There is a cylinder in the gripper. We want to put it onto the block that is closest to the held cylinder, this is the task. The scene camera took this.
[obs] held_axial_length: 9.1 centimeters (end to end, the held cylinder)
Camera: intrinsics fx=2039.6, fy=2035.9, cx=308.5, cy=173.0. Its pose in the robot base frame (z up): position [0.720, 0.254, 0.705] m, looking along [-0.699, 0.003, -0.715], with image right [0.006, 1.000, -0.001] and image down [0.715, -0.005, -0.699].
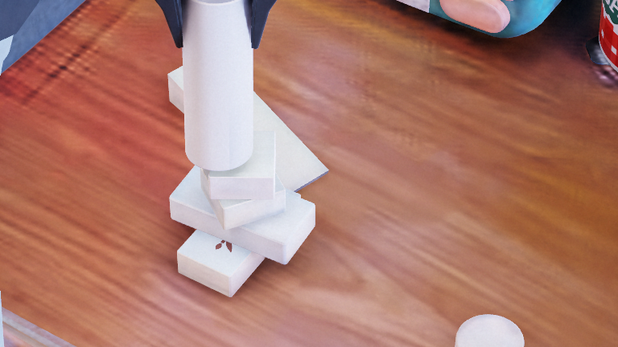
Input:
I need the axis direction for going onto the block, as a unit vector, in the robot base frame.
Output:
[0.00, 0.00, -1.00]
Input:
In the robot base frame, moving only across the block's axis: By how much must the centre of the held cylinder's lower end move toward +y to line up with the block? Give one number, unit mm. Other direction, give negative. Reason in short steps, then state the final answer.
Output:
Move to the right ≈ 10.2 mm, along [-0.05, 1.00, 0.00]
Move further from the camera ≈ 0.1 mm, along [-1.00, -0.05, 0.00]
y: 10.2 × 1.0 + 0.1 × -0.05 = 10.2 mm
Answer: +10.2
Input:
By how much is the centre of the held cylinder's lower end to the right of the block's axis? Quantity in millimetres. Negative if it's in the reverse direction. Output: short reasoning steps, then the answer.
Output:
Bottom at (219, 150), block at (242, 153)
Gap along the axis ≈ 2.9 mm
Pushed straight on, it lands at (219, 154)
Its miss has a component of 22.9 px to the left
Scale that way ≈ 2.24 px/mm
Offset = 22.9 / 2.24 = 10.2 mm
Answer: -10.2
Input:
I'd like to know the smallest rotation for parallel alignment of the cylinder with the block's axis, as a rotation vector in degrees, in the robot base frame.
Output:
[0, 5, 0]
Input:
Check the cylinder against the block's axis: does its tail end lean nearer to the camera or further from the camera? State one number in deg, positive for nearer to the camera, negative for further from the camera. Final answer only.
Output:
-5
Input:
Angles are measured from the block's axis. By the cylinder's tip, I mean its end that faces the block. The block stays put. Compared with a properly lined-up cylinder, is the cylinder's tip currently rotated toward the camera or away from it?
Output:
The tip is rotated 5° toward the camera.
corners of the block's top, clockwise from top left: (210, 130), (275, 130), (274, 177), (208, 177)
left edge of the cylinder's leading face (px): (185, 151)
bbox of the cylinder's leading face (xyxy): [185, 128, 253, 172]
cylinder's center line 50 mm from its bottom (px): (216, 61)
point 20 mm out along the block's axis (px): (241, 121)
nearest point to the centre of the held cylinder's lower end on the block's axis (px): (242, 149)
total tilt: 5 deg
